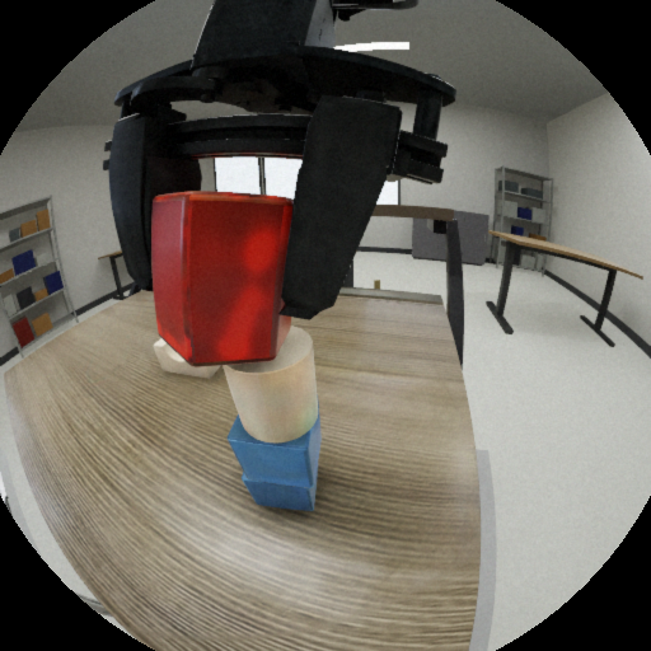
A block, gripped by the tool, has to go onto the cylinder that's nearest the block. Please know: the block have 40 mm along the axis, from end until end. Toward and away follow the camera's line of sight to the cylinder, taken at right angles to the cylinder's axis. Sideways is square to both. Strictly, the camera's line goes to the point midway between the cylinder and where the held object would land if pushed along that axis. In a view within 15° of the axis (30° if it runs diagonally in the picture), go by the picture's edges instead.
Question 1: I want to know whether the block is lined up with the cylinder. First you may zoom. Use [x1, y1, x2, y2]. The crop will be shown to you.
[30, 160, 290, 420]
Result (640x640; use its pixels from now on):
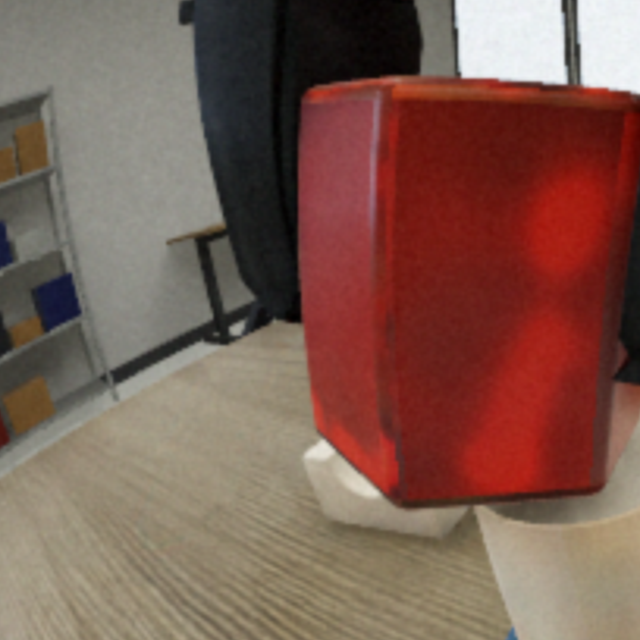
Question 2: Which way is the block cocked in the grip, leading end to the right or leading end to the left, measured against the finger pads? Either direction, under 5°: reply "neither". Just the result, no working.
neither
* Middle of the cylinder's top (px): (580,454)
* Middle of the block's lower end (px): (481,428)
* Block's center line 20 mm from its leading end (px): (482,269)
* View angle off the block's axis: 62°
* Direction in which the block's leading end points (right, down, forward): [-0.16, 0.90, 0.41]
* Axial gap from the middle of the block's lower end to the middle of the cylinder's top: 4.3 mm
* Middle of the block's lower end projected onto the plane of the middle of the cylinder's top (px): (488,458)
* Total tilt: 11°
